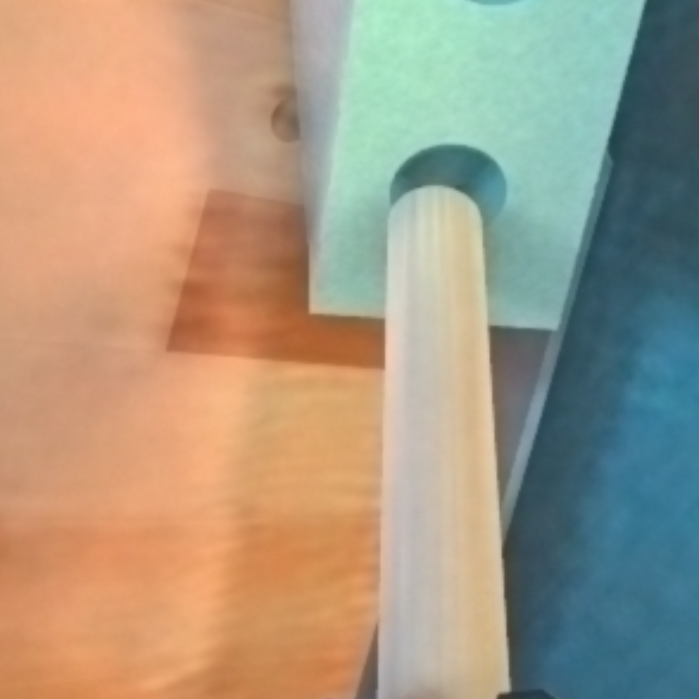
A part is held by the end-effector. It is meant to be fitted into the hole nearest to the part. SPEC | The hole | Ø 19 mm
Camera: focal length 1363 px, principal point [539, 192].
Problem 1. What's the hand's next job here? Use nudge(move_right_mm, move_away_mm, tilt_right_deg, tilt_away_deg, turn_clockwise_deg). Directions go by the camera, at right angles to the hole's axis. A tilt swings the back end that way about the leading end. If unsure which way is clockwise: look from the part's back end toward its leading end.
nudge(2.8, -3.7, 5, -4, 0)
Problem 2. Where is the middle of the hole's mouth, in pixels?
[448, 193]
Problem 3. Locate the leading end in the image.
[434, 220]
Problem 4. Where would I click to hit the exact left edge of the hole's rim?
[389, 201]
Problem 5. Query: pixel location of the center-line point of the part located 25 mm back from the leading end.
[435, 328]
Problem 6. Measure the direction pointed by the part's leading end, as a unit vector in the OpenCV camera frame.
[-0.06, -0.62, 0.78]
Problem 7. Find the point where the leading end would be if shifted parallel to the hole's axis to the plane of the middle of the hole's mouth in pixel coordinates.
[434, 214]
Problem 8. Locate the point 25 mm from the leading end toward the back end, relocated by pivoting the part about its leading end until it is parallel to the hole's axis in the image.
[447, 319]
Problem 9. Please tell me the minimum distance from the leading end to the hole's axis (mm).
4.7 mm
